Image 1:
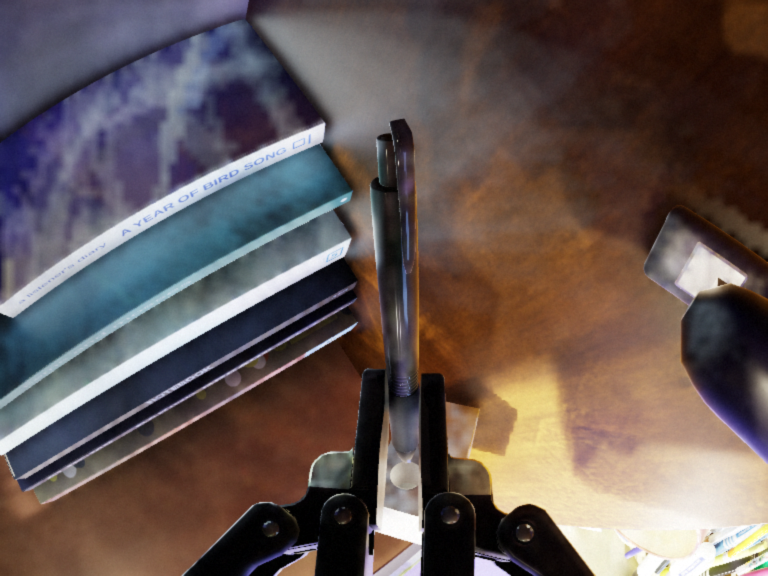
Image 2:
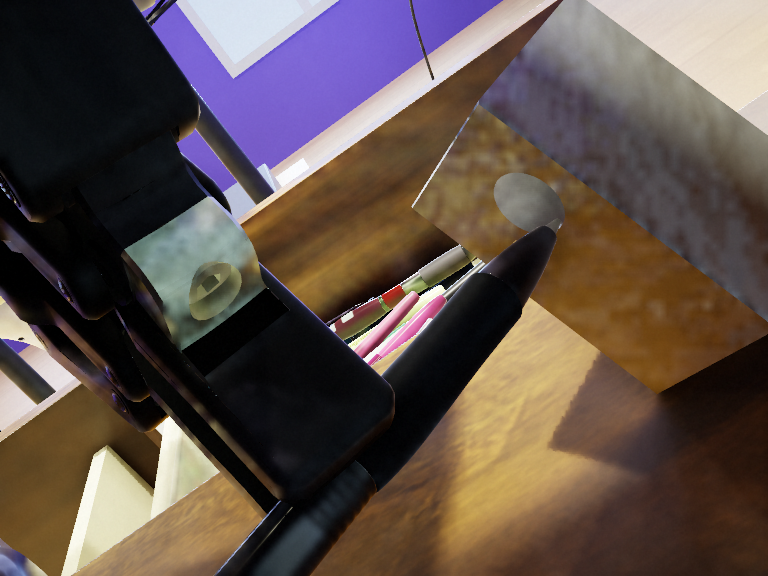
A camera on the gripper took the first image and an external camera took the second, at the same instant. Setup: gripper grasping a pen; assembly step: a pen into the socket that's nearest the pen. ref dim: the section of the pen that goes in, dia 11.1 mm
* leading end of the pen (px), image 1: (406, 462)
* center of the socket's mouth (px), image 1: (406, 475)
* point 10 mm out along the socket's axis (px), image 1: (406, 464)
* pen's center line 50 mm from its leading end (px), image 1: (403, 402)
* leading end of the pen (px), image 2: (558, 220)
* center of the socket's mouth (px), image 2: (528, 204)
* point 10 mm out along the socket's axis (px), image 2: (503, 239)
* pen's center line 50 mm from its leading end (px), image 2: (394, 416)
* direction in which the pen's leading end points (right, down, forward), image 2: [0.60, -0.64, 0.48]
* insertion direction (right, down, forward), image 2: [0.54, -0.68, 0.50]
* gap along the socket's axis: 0.6 mm
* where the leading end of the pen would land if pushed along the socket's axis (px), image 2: (560, 218)
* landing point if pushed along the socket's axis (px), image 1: (406, 462)
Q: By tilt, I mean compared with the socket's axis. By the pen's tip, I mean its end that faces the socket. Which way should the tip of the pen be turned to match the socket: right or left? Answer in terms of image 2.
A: Left
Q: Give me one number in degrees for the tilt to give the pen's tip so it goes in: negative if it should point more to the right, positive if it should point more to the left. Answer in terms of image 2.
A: +4°
